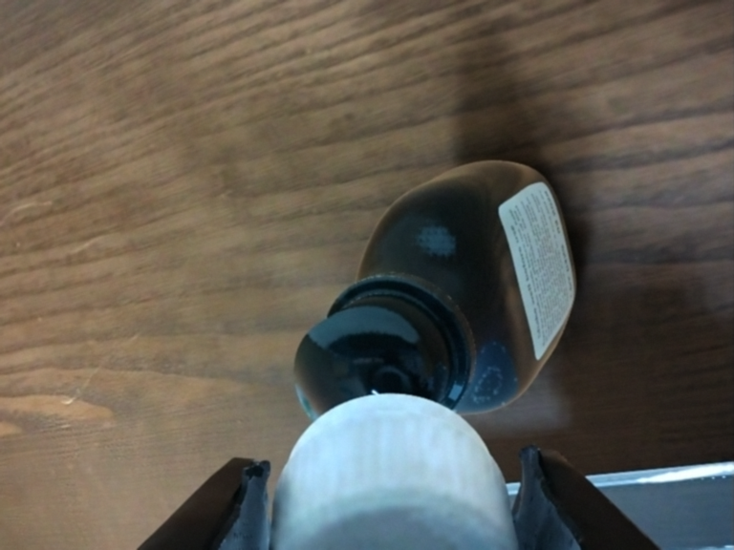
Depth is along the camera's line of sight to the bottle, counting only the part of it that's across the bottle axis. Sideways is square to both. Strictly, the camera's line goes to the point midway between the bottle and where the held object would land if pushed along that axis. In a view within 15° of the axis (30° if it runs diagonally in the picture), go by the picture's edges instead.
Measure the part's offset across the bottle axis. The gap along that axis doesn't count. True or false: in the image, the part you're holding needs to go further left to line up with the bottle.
True
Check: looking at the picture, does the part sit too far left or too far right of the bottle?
Too far right
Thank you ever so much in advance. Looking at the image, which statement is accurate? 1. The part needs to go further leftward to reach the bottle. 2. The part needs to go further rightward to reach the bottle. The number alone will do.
1
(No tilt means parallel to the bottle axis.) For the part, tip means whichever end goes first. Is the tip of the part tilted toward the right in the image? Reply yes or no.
no
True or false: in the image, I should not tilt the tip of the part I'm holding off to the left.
True
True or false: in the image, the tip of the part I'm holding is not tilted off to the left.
False
